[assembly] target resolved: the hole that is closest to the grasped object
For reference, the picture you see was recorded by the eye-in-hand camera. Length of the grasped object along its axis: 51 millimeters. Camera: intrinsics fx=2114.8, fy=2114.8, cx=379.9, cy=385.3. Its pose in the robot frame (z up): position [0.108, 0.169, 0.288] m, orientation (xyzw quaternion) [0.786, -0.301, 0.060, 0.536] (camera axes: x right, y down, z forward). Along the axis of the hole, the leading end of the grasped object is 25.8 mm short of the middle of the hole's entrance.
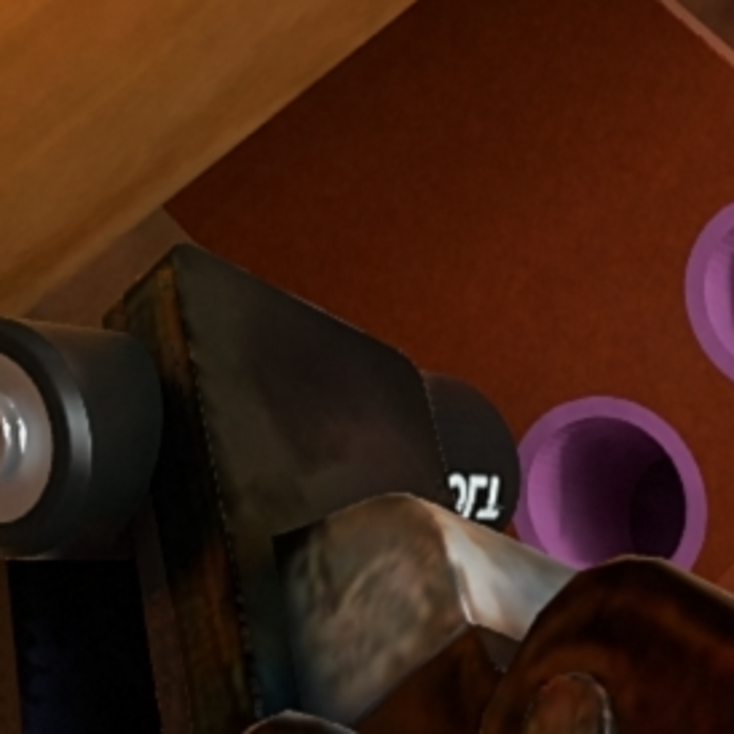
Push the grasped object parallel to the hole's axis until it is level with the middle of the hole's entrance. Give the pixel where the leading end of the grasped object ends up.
[602, 502]
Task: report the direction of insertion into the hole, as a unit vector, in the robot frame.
[0.15, -0.99, 0.00]
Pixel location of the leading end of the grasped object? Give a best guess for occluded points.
[450, 463]
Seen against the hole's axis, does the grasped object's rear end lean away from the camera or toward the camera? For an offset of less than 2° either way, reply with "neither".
neither
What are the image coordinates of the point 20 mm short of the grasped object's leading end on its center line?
[289, 456]
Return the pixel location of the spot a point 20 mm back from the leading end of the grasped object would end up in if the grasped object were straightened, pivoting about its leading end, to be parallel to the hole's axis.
[302, 424]
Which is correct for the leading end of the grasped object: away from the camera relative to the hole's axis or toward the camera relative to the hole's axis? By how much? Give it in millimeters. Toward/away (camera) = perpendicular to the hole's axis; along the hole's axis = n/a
0.2 mm away
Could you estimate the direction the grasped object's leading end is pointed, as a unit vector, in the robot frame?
[0.25, -0.97, -0.06]
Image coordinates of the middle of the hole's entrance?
[605, 500]
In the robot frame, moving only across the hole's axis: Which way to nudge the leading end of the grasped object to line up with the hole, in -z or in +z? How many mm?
0.0 mm
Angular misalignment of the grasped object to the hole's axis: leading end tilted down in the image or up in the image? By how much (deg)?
6.5° up
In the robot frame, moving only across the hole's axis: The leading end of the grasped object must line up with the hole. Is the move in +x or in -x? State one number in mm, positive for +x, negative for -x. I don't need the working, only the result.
0.3
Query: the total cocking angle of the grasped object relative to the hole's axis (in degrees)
6.7
